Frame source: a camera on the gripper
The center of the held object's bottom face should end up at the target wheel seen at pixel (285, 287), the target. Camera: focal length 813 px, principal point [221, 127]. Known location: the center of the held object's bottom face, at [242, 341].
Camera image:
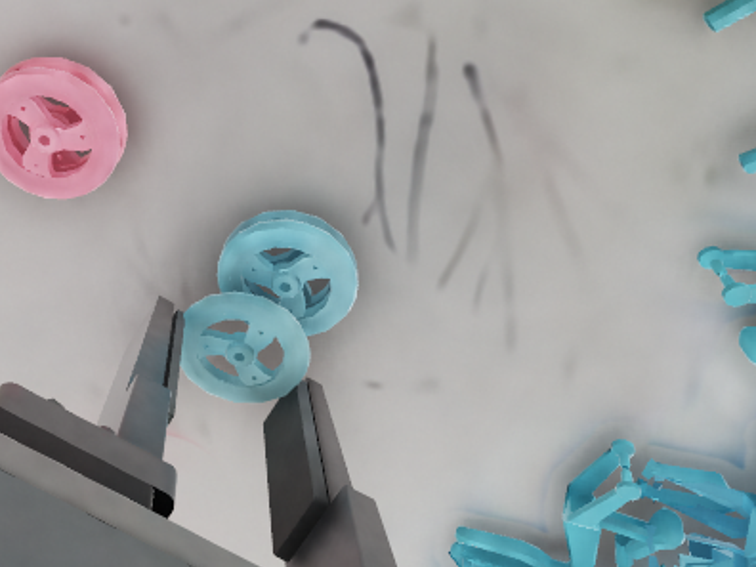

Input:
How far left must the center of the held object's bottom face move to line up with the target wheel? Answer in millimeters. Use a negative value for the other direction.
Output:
-6.9
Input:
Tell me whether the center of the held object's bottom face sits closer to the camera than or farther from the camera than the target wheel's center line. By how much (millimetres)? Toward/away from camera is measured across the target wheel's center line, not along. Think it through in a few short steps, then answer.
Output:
Leading end at [242, 341], target wheel at [285, 287]
Gap along the axis ≈ 1.4 mm
Pushed straight on, it lands at [243, 337]
Its miss has a component of 57.7 px farther from the camera
Scale that way ≈ 3.49 px/mm
Offset = 57.7 / 3.49 = 16.5 mm
So: 16.5 mm farther
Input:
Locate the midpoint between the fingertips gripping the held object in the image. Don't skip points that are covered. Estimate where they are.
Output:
[224, 369]
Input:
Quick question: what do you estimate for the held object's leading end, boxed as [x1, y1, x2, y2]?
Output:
[177, 288, 309, 390]
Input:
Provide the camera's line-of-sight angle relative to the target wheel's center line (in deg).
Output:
39
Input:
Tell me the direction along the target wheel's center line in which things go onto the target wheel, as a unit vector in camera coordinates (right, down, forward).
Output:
[0.18, -0.46, 0.87]
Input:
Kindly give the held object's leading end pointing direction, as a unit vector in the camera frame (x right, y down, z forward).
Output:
[0.17, -0.47, 0.87]
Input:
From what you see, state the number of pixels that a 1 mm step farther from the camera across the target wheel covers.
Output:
3.7
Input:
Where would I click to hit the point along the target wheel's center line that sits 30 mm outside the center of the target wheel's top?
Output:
[267, 390]
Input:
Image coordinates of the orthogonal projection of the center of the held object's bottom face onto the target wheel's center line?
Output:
[284, 291]
